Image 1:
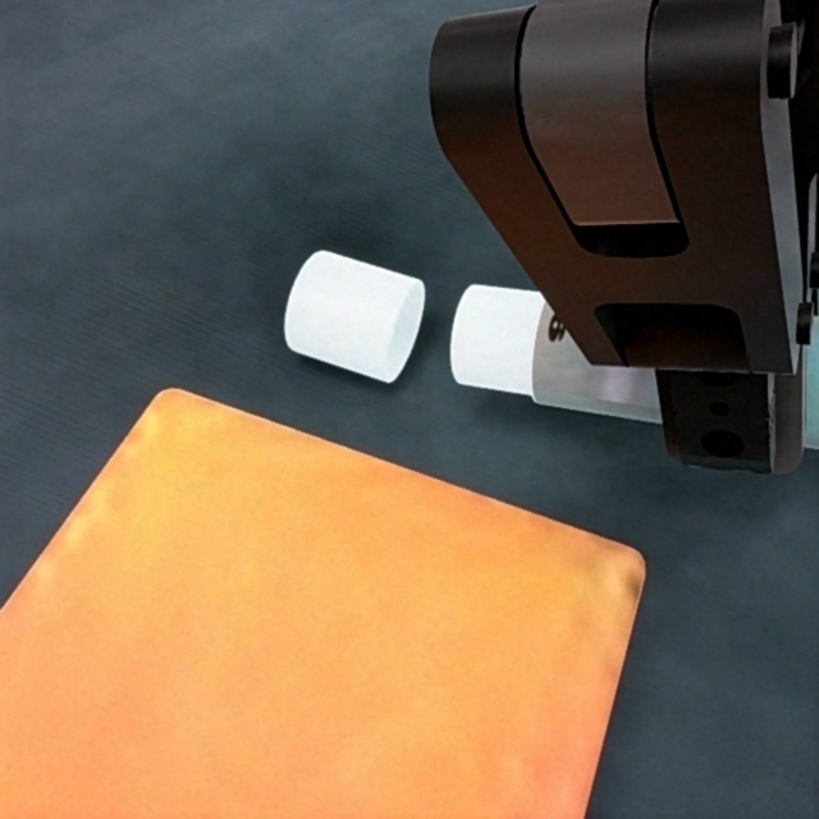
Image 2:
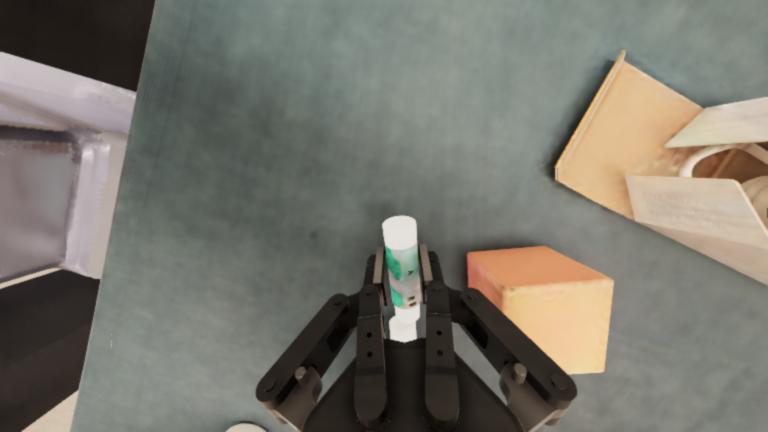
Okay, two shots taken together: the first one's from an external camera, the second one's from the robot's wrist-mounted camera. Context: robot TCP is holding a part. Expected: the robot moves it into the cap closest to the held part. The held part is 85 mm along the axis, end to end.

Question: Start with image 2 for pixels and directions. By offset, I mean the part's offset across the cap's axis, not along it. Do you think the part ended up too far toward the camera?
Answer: Yes

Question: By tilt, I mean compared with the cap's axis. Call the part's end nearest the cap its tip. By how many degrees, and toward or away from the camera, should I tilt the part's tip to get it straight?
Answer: 12 degrees, toward the camera.

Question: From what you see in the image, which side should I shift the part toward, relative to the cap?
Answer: The left

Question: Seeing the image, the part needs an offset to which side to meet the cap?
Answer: The left

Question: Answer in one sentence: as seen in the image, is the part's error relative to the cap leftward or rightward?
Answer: Its error is rightward.
